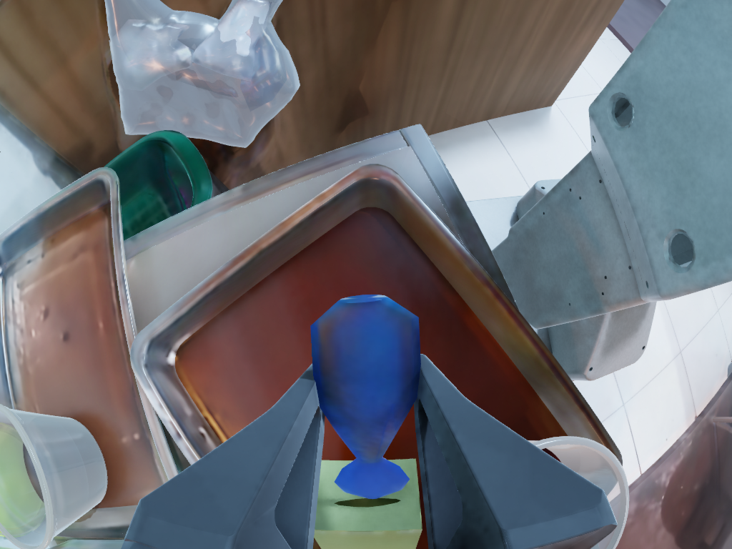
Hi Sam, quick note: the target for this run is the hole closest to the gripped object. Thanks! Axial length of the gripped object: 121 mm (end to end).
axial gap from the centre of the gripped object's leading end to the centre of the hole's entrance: 16.7 mm
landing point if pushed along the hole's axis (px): (373, 507)
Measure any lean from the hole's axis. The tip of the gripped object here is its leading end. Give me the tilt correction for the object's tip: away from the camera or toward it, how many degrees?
Toward the camera, 2°
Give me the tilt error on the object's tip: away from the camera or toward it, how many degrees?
Away from the camera, 2°
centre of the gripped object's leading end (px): (372, 496)
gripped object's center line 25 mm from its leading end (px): (372, 476)
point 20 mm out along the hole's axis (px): (366, 488)
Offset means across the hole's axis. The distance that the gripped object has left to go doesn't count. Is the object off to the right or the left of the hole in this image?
The right
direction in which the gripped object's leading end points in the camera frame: [0.03, 0.84, 0.54]
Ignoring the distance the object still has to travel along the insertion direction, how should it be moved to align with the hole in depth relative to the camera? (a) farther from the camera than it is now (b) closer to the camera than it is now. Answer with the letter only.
a
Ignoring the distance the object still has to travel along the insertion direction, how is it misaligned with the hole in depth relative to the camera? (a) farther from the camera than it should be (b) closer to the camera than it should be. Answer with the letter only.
b
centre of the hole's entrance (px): (367, 502)
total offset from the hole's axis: 4.4 mm
